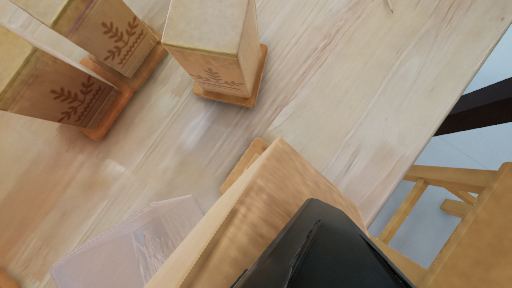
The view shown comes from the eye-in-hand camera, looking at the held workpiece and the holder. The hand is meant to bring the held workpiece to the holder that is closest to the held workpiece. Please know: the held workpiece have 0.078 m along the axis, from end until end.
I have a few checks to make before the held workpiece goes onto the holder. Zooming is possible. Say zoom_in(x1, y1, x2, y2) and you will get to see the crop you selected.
zoom_in(170, 28, 430, 288)
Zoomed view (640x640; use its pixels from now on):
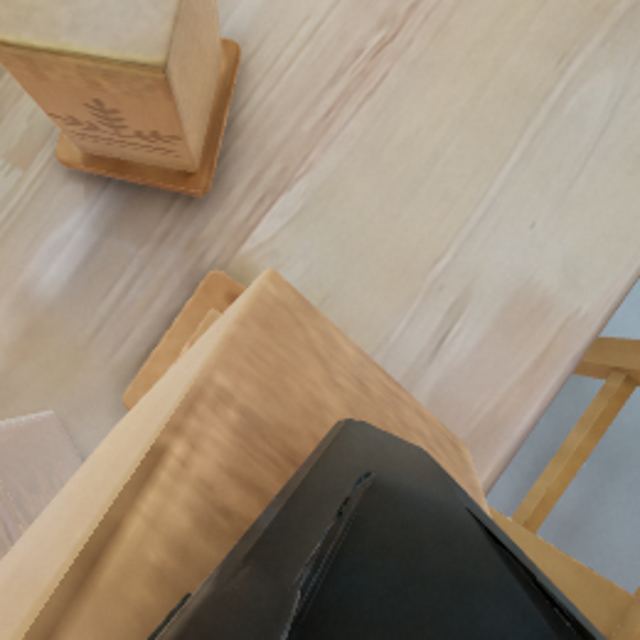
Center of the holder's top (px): [227, 396]
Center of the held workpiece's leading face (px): [278, 438]
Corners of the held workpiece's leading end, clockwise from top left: [269, 262], [471, 448], [286, 590], [112, 429]
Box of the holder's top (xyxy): [137, 305, 318, 489]
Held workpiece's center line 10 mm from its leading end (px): [270, 469]
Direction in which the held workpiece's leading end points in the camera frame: [0.23, -0.24, 0.94]
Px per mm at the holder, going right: 4.1
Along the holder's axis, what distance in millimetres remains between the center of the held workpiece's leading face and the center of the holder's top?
Unclear from nearly end-on: probably 34 to 50 mm. A look from the side would settle it.
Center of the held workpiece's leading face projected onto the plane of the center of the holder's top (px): [270, 409]
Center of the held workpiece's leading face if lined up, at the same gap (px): [216, 418]
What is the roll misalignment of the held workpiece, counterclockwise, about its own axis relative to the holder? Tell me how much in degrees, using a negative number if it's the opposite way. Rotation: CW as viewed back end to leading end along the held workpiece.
-9
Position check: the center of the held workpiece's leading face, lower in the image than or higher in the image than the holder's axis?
Lower
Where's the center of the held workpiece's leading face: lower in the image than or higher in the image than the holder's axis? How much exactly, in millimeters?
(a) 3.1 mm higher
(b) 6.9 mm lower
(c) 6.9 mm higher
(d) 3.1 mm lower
d
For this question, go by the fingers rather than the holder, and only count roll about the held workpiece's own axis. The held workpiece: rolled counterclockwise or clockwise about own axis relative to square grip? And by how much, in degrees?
7° clockwise
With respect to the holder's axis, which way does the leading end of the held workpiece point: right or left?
Right
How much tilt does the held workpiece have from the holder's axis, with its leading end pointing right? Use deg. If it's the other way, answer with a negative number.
10
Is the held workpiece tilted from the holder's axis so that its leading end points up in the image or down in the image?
Up
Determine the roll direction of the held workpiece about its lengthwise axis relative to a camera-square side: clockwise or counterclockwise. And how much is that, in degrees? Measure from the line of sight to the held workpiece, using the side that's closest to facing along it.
29° clockwise
